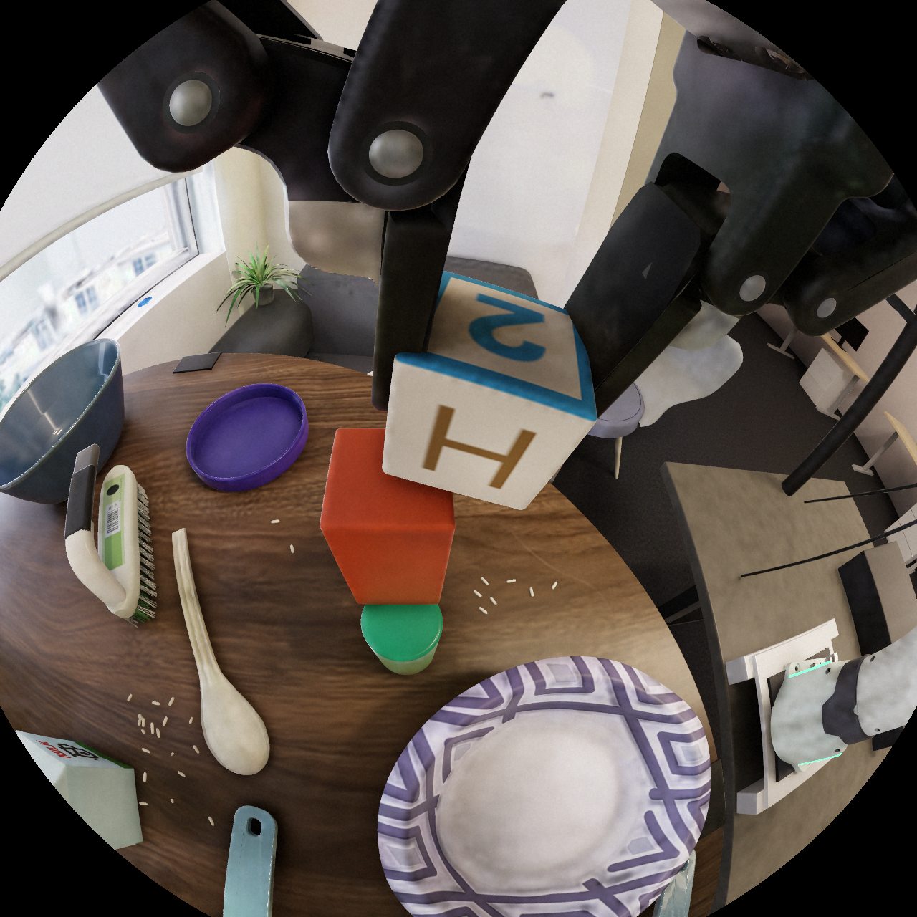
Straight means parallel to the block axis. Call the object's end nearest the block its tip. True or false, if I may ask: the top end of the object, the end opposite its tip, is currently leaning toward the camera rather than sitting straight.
True
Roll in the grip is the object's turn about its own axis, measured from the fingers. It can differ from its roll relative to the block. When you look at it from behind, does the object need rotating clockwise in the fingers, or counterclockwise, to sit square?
counterclockwise
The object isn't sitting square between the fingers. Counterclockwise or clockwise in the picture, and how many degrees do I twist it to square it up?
Counterclockwise, 13°
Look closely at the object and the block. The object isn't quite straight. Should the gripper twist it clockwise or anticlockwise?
anticlockwise
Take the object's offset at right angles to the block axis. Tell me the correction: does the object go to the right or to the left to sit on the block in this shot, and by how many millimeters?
To the left, 17.1 millimeters
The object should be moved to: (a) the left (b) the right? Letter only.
a
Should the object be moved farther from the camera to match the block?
No
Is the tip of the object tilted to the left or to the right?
The tip is tilted to the left.
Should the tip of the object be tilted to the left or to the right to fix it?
The tip should be tilted to the right.
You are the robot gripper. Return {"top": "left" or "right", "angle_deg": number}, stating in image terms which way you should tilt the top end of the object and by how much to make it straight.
{"top": "left", "angle_deg": 7}
